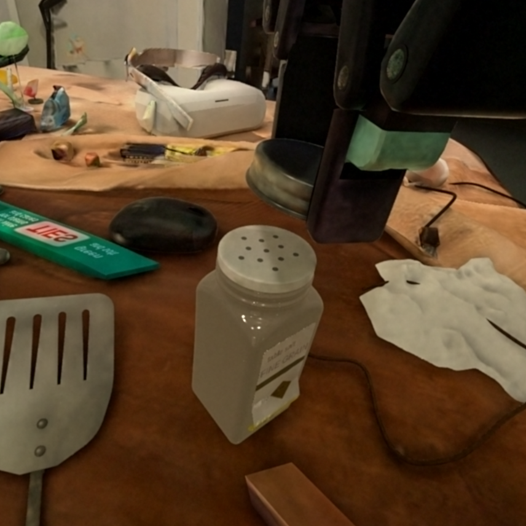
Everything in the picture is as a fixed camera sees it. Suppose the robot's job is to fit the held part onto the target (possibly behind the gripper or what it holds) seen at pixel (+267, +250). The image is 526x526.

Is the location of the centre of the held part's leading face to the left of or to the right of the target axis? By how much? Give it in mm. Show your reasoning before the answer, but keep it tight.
Leading end at [306, 193], target at [267, 250]
Gap along the axis ≈ 27.0 mm
Pushed straight on, it lands at [292, 254]
Its miss has a component of 25.3 px to the right
Scale that way ≈ 2.56 px/mm
Offset = 25.3 / 2.56 = 9.9 mm
So: 9.9 mm right

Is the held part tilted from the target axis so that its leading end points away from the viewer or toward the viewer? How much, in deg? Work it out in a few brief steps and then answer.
Leading end at [306, 193]
10 mm back along its center line: [317, 166]
If it were straight, that would be at [312, 166]
The difference has a component of 0.6 px away from the viewer
At about 1.14 px/mm, that's 0.6 / 1.14 = 0.5 mm
Its top leans asin(0.5 / 10) = 3° that way, so its leading end points toward the viewer
So: 3° toward

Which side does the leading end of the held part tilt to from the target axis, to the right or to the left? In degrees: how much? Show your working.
Leading end at [306, 193]
10 mm back along its center line: [317, 166]
If it were straight, that would be at [312, 166]
The difference has a component of 4.7 px to the right
At about 3.06 px/mm, that's 4.7 / 3.06 = 1.5 mm
Its top leans asin(1.5 / 10) = 9° that way, so its leading end points to the left
So: 9° left
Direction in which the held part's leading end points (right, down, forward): [-0.23, 0.79, 0.57]
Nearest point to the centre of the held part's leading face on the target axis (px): [278, 188]
